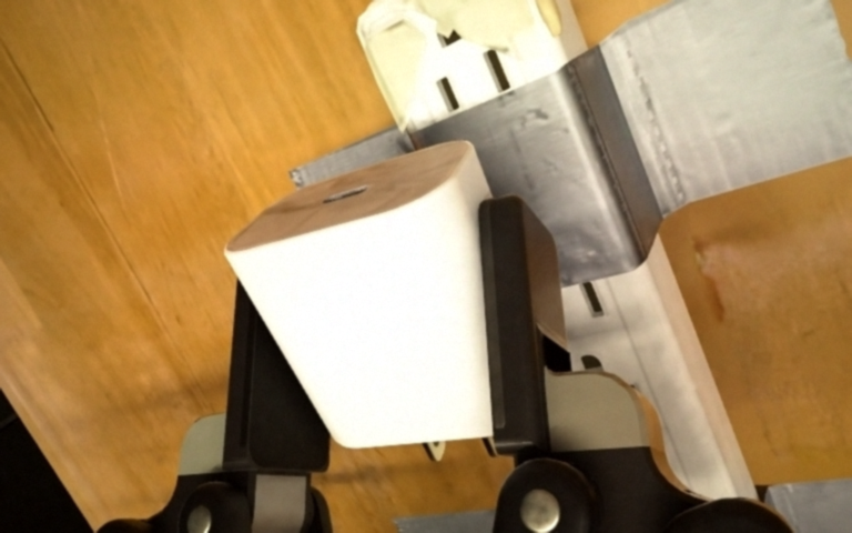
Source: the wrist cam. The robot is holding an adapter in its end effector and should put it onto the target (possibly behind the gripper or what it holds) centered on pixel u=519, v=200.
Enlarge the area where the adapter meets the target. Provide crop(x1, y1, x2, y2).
crop(200, 0, 680, 480)
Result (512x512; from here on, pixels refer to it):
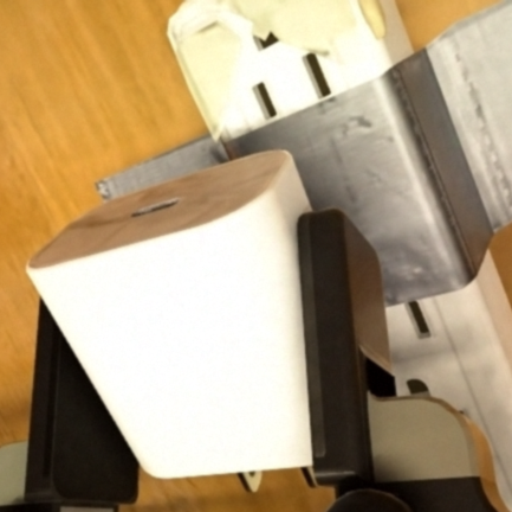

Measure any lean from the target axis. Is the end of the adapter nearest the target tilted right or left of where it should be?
left

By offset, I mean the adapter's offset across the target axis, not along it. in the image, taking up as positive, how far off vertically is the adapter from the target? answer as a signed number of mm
-3.5 mm

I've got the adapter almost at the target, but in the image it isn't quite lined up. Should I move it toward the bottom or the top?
top

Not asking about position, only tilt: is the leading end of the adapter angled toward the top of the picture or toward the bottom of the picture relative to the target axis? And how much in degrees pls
up, 7°

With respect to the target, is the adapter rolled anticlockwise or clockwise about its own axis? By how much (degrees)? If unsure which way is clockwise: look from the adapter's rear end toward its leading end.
clockwise, 6°

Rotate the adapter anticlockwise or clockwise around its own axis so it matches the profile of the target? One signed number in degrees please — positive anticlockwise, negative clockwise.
6
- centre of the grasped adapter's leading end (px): (233, 278)
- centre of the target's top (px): (340, 213)
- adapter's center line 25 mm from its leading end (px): (185, 360)
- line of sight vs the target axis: 23°
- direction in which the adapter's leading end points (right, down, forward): [0.28, -0.51, 0.82]
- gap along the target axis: 33.5 mm
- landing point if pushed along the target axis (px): (295, 222)
